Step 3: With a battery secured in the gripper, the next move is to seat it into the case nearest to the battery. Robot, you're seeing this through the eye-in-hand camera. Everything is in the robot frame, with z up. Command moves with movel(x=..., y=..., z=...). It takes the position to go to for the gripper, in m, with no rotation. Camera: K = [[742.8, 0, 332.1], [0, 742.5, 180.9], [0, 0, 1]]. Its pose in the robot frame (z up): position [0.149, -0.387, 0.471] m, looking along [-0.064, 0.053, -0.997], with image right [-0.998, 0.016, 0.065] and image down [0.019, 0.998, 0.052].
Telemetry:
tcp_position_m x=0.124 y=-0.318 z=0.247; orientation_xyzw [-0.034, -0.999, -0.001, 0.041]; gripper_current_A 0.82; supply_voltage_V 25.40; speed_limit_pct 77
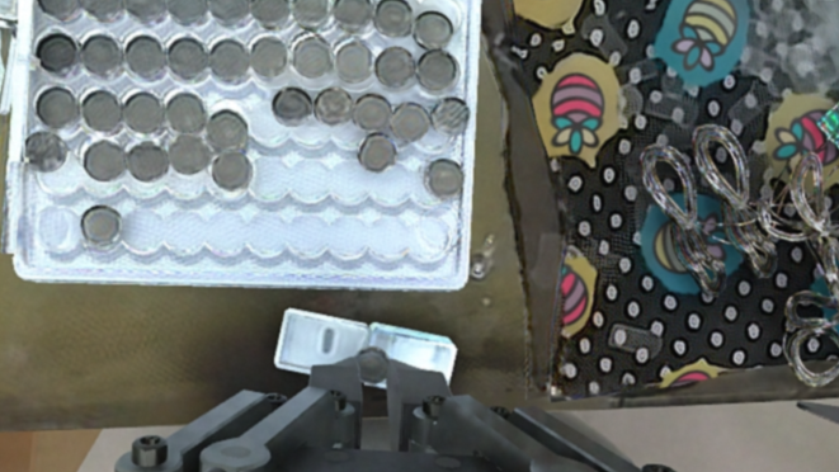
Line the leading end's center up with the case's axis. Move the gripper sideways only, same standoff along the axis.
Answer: movel(x=0.112, y=-0.316, z=0.247)
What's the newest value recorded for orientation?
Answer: [-0.034, -0.999, -0.001, 0.041]
